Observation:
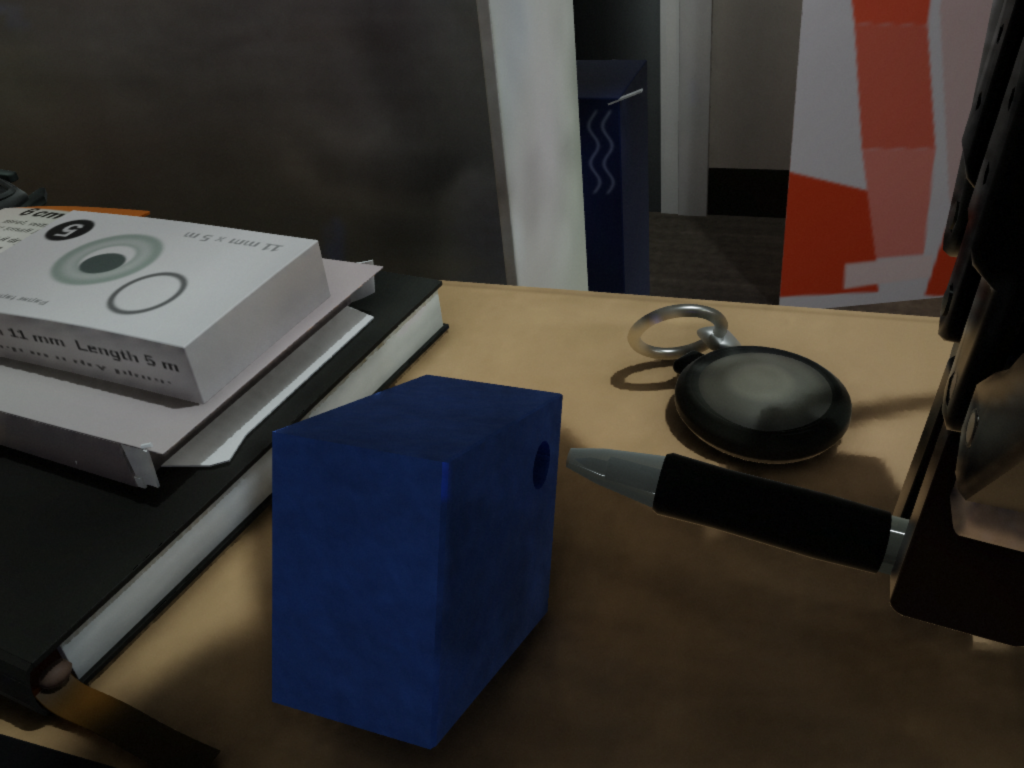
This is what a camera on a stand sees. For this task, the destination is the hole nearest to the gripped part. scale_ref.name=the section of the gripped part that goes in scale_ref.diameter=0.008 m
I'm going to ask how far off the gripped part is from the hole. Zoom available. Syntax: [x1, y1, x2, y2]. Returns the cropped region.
[520, 320, 810, 610]
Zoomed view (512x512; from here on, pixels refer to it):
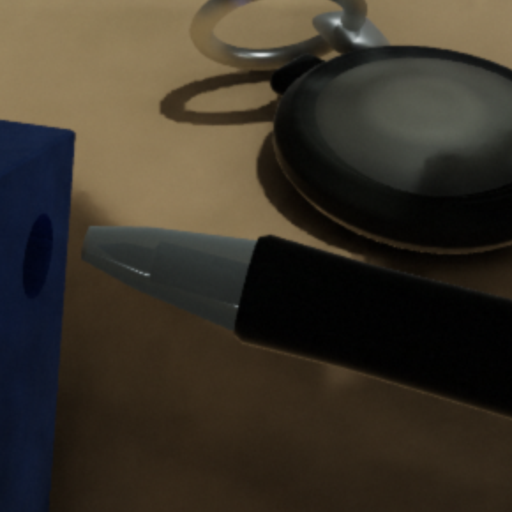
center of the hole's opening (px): x=38, y=256
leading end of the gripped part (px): x=86, y=242
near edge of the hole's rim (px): x=24, y=254
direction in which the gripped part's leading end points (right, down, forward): [-0.94, -0.24, 0.24]
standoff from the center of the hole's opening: 3 mm
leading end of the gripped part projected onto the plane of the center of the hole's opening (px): x=63, y=238
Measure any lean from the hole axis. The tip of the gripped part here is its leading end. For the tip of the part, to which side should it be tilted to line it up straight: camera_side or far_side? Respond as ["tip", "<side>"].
["tip", "far_side"]
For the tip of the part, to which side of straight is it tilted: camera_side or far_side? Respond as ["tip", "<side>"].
["tip", "camera_side"]
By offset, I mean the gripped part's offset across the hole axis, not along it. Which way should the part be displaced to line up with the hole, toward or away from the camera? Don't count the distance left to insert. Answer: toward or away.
toward
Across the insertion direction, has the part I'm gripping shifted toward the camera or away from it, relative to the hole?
It has shifted away from the camera.
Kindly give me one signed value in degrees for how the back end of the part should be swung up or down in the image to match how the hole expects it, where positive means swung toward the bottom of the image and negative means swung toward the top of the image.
-5°
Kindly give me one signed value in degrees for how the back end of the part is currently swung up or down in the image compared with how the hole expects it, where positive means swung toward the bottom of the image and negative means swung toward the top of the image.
+5°
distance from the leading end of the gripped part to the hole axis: 8 mm
